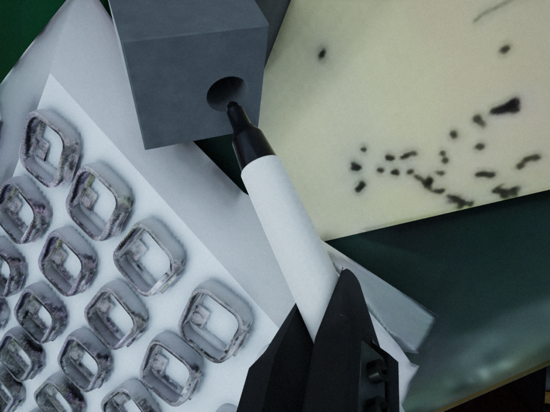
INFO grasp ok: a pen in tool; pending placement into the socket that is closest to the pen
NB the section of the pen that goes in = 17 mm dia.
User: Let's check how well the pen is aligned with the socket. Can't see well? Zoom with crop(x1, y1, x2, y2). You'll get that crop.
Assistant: crop(100, 10, 320, 230)
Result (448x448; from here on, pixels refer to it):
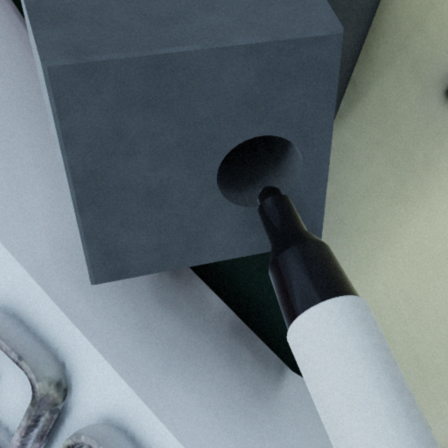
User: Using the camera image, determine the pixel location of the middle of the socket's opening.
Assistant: (260, 172)
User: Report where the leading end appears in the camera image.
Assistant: (266, 188)
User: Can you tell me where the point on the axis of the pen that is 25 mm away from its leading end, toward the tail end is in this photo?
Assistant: (312, 288)
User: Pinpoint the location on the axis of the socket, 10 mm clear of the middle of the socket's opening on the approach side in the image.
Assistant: (274, 204)
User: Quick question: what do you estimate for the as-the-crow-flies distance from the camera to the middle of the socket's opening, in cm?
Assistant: 18.3 cm
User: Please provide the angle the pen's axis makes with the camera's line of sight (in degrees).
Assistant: 55.4
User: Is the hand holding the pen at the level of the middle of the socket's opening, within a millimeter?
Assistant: No
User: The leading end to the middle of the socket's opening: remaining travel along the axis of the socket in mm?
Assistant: 9 mm
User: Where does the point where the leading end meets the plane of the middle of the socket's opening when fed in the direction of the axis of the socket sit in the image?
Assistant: (253, 161)
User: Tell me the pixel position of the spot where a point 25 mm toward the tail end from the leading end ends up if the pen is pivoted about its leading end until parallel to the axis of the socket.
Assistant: (305, 276)
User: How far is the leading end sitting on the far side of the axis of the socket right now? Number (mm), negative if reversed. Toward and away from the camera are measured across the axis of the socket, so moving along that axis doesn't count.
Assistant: -4
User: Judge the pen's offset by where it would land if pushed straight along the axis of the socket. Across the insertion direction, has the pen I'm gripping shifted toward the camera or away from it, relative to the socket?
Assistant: It has shifted toward the camera.
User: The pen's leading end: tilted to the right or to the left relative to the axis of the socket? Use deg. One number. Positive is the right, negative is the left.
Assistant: -0.5
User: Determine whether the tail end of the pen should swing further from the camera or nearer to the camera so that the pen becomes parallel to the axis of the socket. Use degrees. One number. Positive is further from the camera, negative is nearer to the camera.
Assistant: -10.8
